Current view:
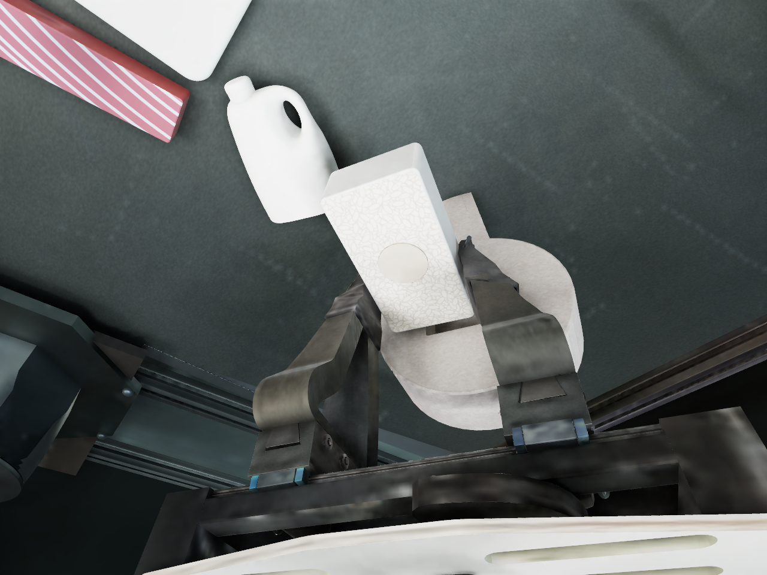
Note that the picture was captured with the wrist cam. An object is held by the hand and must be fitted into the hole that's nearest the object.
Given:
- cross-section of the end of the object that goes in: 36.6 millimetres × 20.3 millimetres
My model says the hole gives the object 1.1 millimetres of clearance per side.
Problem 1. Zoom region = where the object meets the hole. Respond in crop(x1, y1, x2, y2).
crop(290, 120, 600, 430)
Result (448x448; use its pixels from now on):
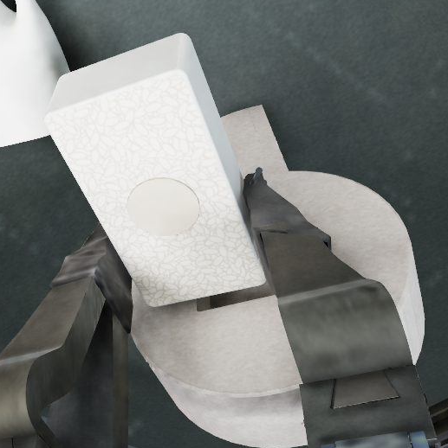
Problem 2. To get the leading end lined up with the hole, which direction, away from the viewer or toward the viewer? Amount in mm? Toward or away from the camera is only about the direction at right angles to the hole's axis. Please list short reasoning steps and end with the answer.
Leading end at (207, 273), hole at (258, 268)
Gap along the axis ≈ 3.4 mm
Pushed straight in, it lands at (211, 280)
Its miss has a component of 8.6 px away from the viewer
Scale that way ≈ 2.41 px/mm
Offset = 8.6 / 2.41 = 3.6 mm
=> Toward, 3.6 mm
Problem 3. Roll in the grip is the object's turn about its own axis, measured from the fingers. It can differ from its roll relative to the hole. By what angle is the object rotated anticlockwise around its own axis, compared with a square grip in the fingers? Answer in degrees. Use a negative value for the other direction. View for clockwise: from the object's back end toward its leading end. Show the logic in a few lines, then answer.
Across its leading end, its midline runs from (152, 285) to (266, 260)
Square in the fingers, that would run from (152, 287) to (266, 259)
So it's rolled about 2° clockwise
=> -2
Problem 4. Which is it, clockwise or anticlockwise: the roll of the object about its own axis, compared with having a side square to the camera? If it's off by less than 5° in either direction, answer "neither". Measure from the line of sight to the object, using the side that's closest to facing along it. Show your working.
Across its leading end, its midline runs from (152, 285) to (266, 260)
Square to the camera, that would run from (153, 297) to (262, 249)
So it's rolled about 18° clockwise
=> Clockwise
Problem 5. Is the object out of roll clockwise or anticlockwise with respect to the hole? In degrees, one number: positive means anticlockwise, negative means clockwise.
-1
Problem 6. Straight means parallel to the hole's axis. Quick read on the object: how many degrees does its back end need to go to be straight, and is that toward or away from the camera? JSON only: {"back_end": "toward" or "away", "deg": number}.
{"back_end": "toward", "deg": 5}
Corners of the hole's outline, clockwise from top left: (195, 256), (317, 226), (329, 282), (196, 312)
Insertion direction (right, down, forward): [0.39, 0.66, 0.64]
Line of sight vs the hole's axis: 43°
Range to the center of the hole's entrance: 20.5 cm
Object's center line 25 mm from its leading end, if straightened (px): (178, 216)
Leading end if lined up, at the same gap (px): (254, 261)
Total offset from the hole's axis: 14.6 mm
